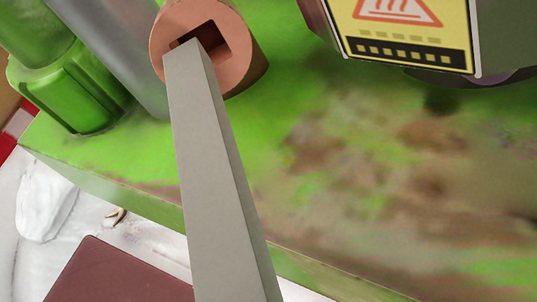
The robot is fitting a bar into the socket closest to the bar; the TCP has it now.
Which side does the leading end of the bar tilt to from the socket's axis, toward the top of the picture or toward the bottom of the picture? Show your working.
Leading end at x=186, y=57
50 mm back along its center line: x=202, y=129
If it were straight, that would be at x=185, y=99
The difference has a component of 32.6 px toward the bottom of the picture
At about 3.15 px/mm, that's 32.6 / 3.15 = 10.3 mm
Its back end leans asin(10.3 / 50) = 12° that way, so its leading end points toward the top of the picture
Answer: Up
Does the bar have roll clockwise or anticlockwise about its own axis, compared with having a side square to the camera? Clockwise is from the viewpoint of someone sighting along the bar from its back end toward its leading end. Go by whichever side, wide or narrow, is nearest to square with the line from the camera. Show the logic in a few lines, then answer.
Across its leading end, its midline runs from x=170, y=67 to x=203, y=48
Square to the camera, that would run from x=167, y=61 to x=206, y=54
So it's rolled about 20° anticlockwise
Answer: Anticlockwise
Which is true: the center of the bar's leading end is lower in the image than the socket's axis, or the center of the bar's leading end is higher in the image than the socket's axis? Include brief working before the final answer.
Leading end at x=186, y=57, socket at x=201, y=50
Gap along the axis ≈ 2.2 mm
Pushed straight in, it lands at x=186, y=56
Its miss has a component of 5.9 px toward the bottom of the picture
Scale that way ≈ 2.58 px/mm
Offset = 5.9 / 2.58 = 2.3 mm
Answer: Lower
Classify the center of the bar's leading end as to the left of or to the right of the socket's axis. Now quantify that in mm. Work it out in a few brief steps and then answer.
Leading end at x=186, y=57, socket at x=201, y=50
Gap along the axis ≈ 2.2 mm
Pushed straight in, it lands at x=186, y=56
Its miss has a component of 14.8 px to the left
Scale that way ≈ 2.63 px/mm
Offset = 14.8 / 2.63 = 5.6 mm
Answer: 5.6 mm left
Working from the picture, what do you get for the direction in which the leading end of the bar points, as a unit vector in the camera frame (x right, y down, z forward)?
[-0.22, -0.58, 0.79]
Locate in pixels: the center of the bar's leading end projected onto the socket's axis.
x=201, y=51
